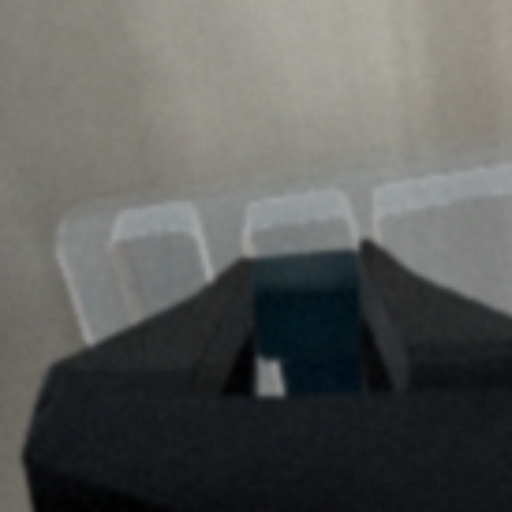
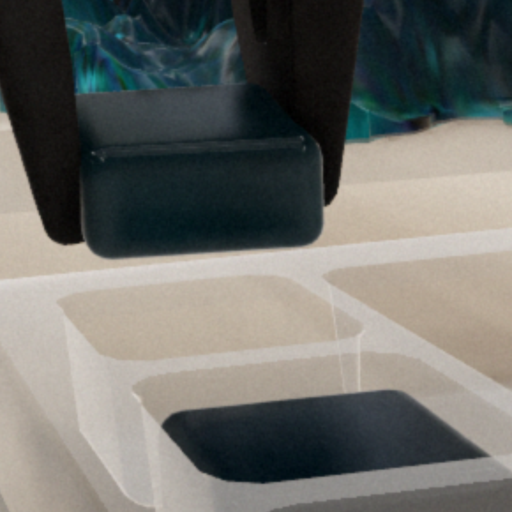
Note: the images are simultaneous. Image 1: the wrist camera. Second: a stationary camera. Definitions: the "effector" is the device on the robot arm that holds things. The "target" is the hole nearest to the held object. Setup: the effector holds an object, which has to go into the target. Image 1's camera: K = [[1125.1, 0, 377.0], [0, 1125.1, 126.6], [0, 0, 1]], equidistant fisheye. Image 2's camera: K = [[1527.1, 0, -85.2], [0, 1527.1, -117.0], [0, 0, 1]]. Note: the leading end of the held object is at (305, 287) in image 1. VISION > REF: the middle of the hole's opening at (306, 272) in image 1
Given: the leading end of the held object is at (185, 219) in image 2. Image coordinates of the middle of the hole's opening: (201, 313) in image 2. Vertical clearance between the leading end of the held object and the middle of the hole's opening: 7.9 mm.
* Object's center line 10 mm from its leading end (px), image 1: (310, 325)
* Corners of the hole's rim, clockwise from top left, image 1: (238, 233), (354, 213), (370, 310), (261, 328)
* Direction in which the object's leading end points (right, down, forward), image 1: [-0.12, -0.59, 0.80]
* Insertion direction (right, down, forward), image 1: [-0.11, -0.46, 0.88]
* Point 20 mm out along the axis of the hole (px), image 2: (184, 88)
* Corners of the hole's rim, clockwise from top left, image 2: (52, 295), (276, 272), (375, 334), (111, 363)
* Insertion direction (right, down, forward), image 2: [0.07, 1.00, -0.02]
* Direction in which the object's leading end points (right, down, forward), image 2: [0.06, 0.99, 0.13]
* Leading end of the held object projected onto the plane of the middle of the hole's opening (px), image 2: (192, 307)
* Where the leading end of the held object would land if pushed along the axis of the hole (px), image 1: (303, 263)
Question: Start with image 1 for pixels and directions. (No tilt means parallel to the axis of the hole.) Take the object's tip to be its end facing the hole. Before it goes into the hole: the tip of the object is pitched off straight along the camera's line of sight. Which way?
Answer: Toward the lens
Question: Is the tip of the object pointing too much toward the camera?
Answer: Yes
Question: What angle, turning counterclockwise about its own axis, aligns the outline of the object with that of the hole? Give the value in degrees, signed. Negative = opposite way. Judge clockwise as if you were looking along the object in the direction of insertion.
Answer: +6
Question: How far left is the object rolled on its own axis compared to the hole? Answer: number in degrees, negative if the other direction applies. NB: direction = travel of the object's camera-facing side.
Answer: -6
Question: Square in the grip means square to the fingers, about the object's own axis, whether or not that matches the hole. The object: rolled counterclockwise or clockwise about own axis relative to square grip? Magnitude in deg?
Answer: 2° counterclockwise
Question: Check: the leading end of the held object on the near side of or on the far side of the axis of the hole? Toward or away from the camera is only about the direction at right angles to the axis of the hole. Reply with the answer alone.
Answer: Near side
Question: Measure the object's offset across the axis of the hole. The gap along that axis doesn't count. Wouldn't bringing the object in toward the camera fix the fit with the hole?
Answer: No
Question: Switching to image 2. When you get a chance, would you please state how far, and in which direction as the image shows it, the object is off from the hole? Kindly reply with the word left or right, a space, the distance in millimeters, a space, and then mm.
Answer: left 1 mm
